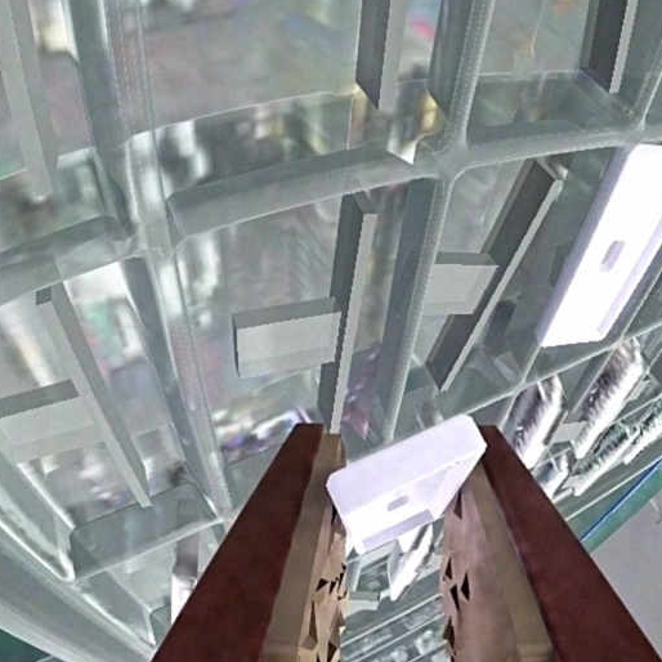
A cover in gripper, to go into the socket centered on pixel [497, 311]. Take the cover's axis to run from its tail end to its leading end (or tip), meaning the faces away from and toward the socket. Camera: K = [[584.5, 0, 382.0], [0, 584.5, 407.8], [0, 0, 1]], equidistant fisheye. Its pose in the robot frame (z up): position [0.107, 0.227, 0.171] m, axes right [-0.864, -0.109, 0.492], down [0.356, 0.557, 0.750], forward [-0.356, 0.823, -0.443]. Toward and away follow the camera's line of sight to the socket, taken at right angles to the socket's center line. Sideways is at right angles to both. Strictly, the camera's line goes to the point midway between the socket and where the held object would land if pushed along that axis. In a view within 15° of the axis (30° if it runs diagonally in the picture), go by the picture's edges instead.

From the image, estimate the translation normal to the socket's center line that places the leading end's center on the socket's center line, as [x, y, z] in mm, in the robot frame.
[-19.0, -7.7, 0.0]

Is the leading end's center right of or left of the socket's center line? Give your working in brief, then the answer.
Leading end at [392, 488], socket at [497, 311]
Gap along the axis ≈ 10.8 mm
Pushed straight in, it lands at [343, 409]
Its miss has a component of 184.0 px left
Scale that way ≈ 9.07 px/mm
Offset = 184.0 / 9.07 = 20.3 mm
Final answer: Left

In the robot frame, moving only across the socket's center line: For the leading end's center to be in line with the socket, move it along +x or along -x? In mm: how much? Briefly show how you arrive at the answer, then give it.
Move right ≈ 20.3 mm, along [-0.87, -0.50, 0.00]
Move farther from the camera ≈ 2.8 mm, along [-0.50, 0.87, 0.00]
x: 20.3 × -0.87 + 2.8 × -0.5 = -19.1 mm
Final answer: -x, 19.1 mm

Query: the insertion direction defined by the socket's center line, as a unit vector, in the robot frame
[0.00, 0.00, -1.00]

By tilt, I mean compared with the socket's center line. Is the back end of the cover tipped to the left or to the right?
left

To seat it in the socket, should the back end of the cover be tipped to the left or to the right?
right

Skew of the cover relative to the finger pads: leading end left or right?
Left

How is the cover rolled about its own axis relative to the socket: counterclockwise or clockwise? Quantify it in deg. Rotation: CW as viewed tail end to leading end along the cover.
Counterclockwise, 12 degrees

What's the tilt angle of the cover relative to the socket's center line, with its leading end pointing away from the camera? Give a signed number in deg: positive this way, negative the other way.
-9

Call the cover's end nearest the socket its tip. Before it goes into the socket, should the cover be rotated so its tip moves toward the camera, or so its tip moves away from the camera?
It should be rotated so its tip moves away from the camera.
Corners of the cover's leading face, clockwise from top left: [321, 476], [470, 407], [429, 495], [347, 534]
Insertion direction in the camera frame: [-0.49, -0.75, 0.44]
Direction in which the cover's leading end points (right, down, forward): [-0.43, -0.85, 0.29]
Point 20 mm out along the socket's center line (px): [609, 448]
